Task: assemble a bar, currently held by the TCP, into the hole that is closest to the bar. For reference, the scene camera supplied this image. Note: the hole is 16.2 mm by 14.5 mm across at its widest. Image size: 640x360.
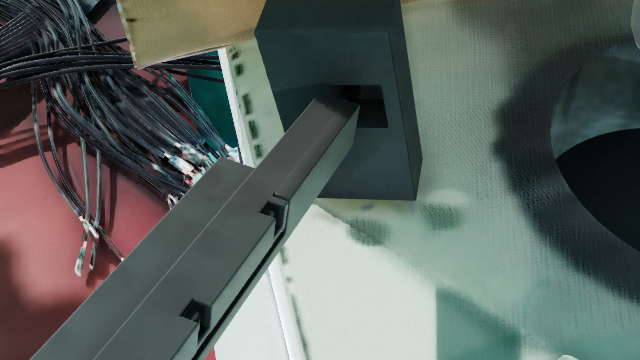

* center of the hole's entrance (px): [359, 106]
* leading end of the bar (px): [336, 119]
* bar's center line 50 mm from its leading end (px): [261, 217]
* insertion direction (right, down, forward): [0.19, -0.74, 0.64]
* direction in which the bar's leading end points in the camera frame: [0.35, -0.49, 0.80]
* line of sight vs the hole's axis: 44.9 deg
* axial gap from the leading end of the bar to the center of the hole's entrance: 9 mm
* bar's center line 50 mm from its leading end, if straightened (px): [296, 271]
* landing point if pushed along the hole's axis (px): [342, 95]

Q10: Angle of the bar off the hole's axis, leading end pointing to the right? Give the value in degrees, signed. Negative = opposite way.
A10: 12.0

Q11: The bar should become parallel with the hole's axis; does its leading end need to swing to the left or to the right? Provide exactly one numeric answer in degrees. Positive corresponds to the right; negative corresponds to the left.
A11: -12.0

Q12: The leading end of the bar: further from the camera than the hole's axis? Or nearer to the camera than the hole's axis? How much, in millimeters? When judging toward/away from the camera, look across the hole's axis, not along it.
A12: nearer, 3 mm

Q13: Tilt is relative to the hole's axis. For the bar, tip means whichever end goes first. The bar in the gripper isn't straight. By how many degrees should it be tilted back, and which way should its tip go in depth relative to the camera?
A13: 15.4°, tip toward the camera

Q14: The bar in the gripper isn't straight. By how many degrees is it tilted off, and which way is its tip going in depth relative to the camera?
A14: 15.4°, tip away from the camera

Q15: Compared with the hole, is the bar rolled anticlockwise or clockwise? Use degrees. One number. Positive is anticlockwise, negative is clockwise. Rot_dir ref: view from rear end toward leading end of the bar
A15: -14.6

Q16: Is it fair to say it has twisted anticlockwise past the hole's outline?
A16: No
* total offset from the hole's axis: 6 mm
